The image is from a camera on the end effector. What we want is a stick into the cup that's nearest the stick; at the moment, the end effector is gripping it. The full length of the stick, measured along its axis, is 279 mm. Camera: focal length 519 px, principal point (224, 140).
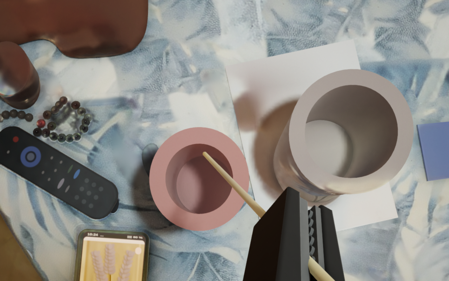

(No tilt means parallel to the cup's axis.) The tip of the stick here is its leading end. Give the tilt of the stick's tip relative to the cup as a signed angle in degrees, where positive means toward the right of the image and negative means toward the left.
-9°
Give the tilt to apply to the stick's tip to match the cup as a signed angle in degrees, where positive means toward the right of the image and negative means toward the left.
+9°
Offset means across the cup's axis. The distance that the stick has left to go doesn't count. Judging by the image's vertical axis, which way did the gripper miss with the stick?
Up
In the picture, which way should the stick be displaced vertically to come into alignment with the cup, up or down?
Down
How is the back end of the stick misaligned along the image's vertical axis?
Tilted down
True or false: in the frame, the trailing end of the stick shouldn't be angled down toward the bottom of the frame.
True
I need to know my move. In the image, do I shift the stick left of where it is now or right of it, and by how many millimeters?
Left of it, 5.0 mm
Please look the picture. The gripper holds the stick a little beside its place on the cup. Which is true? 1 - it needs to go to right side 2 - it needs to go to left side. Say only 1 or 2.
2
